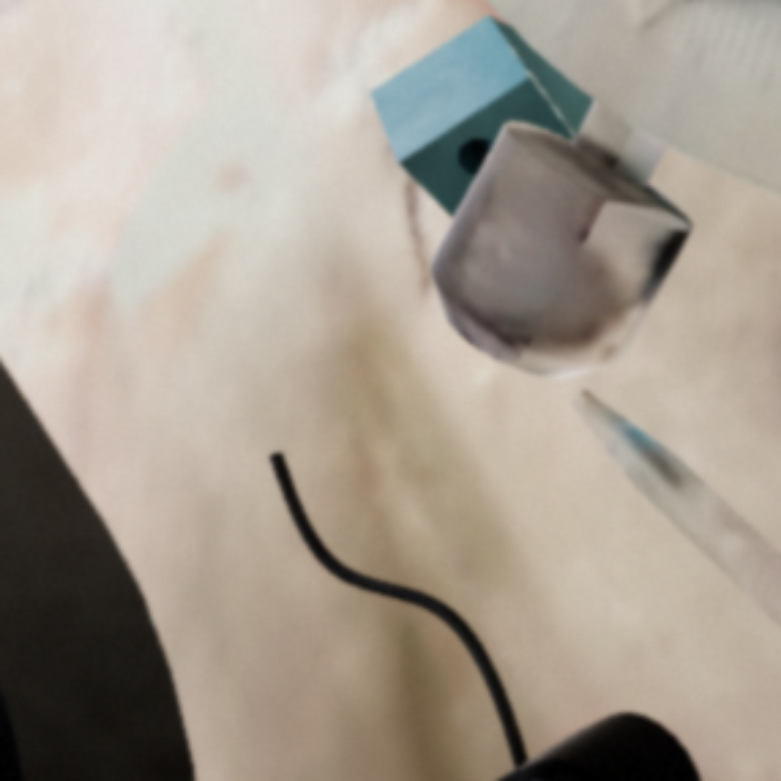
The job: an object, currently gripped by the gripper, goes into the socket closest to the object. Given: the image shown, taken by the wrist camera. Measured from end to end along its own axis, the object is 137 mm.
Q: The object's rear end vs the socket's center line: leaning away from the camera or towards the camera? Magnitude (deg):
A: Away, 14°
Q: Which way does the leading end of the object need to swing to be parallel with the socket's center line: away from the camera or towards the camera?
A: Away
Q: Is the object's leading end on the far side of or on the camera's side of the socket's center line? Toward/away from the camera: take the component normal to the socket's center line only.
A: Far side
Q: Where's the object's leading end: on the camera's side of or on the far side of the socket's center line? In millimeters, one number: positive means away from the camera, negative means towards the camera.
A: 3.9
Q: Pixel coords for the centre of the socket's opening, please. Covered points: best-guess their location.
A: [479, 156]
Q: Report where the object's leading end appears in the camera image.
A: [580, 398]
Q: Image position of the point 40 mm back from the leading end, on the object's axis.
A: [738, 549]
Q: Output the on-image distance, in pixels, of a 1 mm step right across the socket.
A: 4.4
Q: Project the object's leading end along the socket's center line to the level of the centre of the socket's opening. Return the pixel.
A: [471, 176]
